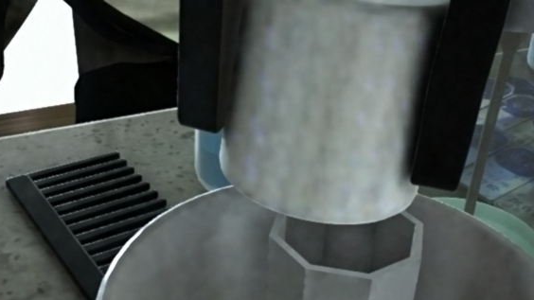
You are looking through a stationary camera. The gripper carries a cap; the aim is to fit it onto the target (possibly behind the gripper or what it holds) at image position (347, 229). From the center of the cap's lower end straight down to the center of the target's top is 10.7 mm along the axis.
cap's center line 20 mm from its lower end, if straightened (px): [325, 72]
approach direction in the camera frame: [-0.03, 0.84, 0.55]
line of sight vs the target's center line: 55°
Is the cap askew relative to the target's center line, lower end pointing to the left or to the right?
left
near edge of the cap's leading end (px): [309, 225]
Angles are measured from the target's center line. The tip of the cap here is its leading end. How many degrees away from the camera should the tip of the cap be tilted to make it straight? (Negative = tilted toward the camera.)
6°
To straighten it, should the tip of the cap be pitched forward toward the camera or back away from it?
The tip should be pitched back away from the camera.
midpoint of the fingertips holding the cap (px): [326, 137]
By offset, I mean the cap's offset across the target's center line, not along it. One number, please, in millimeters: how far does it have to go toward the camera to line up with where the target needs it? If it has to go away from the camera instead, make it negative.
-1.1 mm
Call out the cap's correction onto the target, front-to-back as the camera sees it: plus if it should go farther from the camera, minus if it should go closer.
+1.1 mm
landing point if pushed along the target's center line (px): [311, 229]
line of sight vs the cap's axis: 65°
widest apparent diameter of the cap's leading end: 197 px
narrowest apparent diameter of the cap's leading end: 83 px
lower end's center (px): [316, 179]
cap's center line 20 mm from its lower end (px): [337, 69]
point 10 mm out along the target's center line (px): [353, 182]
